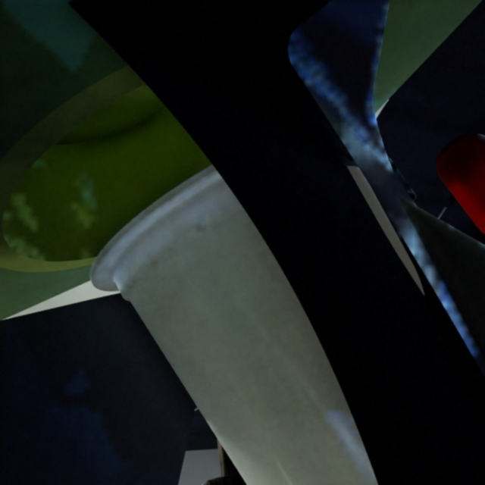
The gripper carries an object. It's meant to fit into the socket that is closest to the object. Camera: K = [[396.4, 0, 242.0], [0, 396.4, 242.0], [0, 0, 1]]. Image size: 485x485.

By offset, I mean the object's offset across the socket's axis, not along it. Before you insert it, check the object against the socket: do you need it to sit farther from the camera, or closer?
Closer
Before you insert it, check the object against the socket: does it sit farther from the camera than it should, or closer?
Farther
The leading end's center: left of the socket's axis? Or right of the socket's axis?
right
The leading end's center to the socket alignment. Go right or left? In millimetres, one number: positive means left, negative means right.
+5
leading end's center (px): (233,214)
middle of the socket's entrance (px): (178,178)
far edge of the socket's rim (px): (204,213)
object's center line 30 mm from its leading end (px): (324,371)
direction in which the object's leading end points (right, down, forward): [-0.49, -0.85, 0.16]
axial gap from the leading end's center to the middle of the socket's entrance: 8 mm
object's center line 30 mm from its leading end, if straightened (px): (325,370)
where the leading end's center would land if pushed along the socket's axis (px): (209,175)
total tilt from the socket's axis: 1 degree
